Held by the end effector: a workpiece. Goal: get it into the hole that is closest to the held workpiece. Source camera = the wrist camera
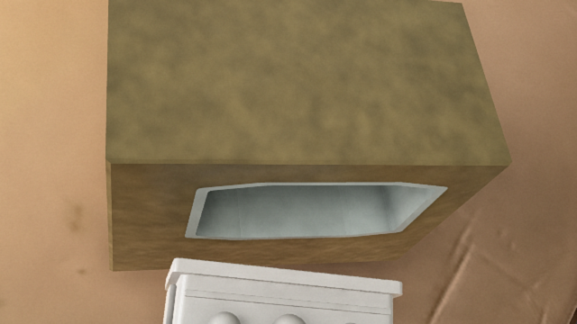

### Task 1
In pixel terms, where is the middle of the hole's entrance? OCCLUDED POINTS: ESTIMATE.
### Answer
(312, 213)
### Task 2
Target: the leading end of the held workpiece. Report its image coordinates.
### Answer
(280, 279)
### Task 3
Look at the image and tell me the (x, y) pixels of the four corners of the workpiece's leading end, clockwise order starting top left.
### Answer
(174, 256), (403, 281), (363, 297), (165, 278)
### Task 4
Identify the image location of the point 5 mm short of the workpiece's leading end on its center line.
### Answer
(278, 305)
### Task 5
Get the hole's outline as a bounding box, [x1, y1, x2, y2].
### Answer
[193, 184, 442, 239]
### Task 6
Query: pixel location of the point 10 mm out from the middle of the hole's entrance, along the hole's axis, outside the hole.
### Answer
(319, 261)
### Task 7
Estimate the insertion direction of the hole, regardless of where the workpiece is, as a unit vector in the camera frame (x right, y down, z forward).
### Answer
[-0.12, -0.89, 0.45]
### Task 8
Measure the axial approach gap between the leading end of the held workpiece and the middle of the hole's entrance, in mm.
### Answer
11.0
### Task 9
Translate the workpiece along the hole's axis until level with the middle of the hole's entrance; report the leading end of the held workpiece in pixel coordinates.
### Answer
(274, 227)
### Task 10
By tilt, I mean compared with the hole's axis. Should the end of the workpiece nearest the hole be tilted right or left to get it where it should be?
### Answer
left
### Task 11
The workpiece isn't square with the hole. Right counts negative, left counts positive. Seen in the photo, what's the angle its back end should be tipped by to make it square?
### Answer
-10°
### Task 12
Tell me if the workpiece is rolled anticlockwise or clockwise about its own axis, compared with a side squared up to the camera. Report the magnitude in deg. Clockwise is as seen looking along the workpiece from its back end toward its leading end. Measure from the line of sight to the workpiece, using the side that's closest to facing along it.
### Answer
13° clockwise
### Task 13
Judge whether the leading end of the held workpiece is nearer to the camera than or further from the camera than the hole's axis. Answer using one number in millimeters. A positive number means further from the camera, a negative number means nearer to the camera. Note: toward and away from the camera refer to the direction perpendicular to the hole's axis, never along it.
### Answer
+5.1
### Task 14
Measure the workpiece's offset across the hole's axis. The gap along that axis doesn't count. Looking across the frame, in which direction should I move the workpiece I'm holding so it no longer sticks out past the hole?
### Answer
To the right.
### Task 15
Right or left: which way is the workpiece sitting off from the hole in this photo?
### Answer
left
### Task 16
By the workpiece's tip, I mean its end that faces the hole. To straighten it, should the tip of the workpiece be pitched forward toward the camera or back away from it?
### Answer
The tip should be pitched back away from the camera.
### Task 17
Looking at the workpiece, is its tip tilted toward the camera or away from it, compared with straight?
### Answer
toward
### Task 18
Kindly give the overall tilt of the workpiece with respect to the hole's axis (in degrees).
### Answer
11
